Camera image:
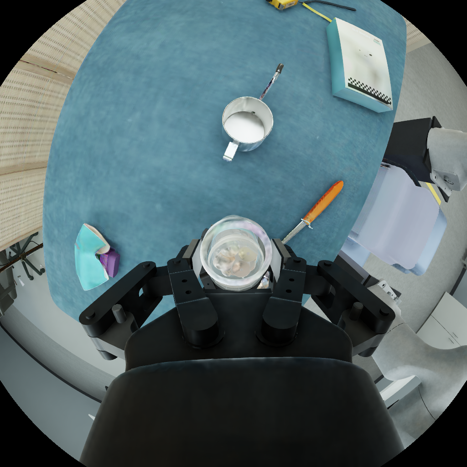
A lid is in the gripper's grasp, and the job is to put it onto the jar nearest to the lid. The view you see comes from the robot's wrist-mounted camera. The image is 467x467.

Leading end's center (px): (236, 250)
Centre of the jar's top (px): (237, 269)
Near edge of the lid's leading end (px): (233, 216)
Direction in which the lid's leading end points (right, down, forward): [-0.01, -0.32, 0.95]
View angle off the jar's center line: 29.9 deg
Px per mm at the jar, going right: 1.1
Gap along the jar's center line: 11.7 mm
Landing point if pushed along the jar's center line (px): (235, 244)
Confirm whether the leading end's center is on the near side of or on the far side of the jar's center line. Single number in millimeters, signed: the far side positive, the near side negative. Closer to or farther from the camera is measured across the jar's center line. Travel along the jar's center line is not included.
-24.3
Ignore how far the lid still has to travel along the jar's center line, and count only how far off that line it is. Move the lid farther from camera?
Yes
